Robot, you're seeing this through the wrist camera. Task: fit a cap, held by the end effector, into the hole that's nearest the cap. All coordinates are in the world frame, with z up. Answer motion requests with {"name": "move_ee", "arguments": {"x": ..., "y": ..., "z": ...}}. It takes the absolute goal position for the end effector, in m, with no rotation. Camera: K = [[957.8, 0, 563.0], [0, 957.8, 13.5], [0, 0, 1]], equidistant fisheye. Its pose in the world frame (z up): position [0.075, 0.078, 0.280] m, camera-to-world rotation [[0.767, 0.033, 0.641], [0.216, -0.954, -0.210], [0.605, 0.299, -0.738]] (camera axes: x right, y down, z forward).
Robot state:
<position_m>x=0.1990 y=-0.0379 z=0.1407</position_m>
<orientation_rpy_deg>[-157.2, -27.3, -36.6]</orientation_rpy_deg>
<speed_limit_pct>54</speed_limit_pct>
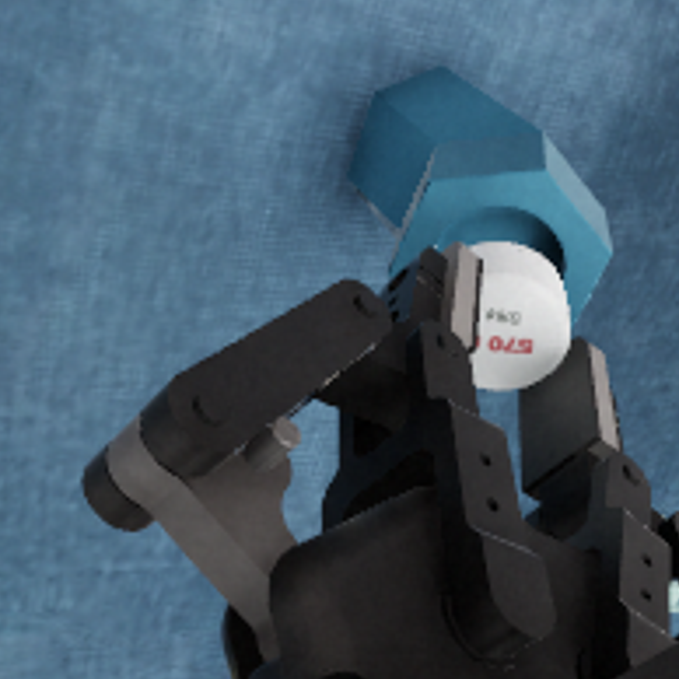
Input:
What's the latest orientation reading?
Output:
[-157.2, -27.3, -36.6]

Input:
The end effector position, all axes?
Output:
x=0.1990 y=-0.0379 z=0.1407

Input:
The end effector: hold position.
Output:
{"name": "move_ee", "arguments": {"x": 0.1990, "y": -0.0379, "z": 0.1407}}
